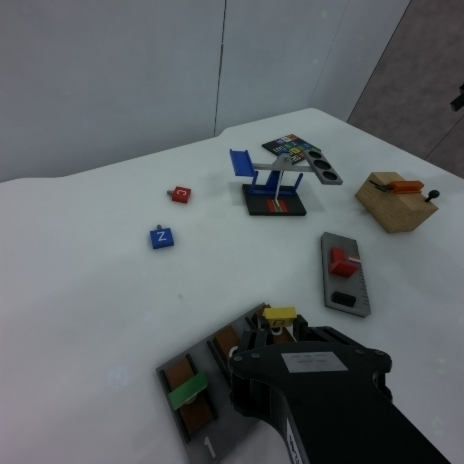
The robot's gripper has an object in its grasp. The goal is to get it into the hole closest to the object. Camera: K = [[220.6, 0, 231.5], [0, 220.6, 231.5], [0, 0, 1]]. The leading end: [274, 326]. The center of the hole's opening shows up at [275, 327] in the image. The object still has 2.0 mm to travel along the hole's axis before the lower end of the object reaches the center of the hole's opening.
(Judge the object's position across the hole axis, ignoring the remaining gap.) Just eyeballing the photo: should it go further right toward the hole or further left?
It should go further right.
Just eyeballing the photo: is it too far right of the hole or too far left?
It's too far left.
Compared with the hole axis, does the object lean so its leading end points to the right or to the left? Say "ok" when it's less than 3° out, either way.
Right
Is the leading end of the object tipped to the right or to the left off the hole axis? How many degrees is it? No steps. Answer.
Right, 8.6°
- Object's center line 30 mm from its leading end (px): [279, 314]
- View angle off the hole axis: 26.1°
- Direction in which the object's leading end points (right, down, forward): [-0.01, 0.65, 0.76]
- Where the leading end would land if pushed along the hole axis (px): [273, 326]
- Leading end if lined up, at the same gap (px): [276, 327]
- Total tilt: 8.6°
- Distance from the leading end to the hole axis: 1.9 mm
